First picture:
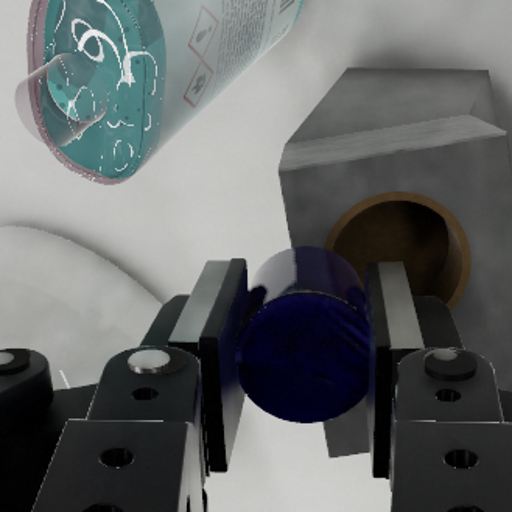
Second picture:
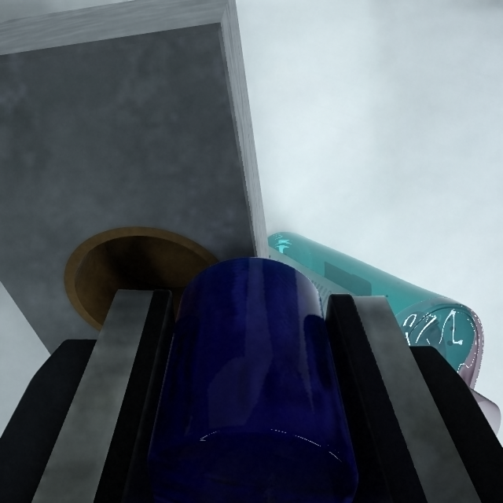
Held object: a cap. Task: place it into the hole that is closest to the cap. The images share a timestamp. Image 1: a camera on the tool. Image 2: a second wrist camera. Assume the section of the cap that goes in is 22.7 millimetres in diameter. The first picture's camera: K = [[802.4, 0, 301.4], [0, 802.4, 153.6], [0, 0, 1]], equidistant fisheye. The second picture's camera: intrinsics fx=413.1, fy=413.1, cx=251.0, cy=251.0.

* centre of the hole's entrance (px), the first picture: (396, 265)
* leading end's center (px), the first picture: (306, 301)
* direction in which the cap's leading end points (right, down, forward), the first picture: [0.01, -0.18, 0.98]
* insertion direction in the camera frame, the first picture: [0.01, -0.13, 0.99]
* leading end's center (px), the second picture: (251, 312)
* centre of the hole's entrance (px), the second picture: (150, 295)
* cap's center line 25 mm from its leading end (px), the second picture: (248, 476)
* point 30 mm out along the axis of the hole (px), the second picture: (102, 469)
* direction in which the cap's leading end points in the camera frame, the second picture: [0.01, -0.58, 0.81]
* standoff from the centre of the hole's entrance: 8.1 mm
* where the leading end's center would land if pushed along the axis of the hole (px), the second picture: (251, 278)
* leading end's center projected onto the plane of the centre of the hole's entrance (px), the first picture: (306, 288)

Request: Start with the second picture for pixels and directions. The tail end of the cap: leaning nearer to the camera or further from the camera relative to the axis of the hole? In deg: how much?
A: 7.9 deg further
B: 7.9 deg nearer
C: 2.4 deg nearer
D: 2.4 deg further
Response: C

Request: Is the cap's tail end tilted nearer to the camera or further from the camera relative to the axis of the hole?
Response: nearer

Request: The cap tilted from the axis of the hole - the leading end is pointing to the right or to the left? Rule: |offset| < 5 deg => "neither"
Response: neither

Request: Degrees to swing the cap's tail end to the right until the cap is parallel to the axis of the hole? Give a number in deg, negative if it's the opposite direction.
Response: 0.8

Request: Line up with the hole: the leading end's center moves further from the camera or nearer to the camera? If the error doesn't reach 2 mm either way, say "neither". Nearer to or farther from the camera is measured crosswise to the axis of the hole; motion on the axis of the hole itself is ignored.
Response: further

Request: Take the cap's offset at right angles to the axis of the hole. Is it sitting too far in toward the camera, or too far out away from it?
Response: Too far in toward the camera

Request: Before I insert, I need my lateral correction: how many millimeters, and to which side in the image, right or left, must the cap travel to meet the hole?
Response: 16.9 mm, left

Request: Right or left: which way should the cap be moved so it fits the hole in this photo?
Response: left

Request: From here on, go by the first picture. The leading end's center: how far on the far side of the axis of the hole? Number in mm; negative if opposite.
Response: 1.7
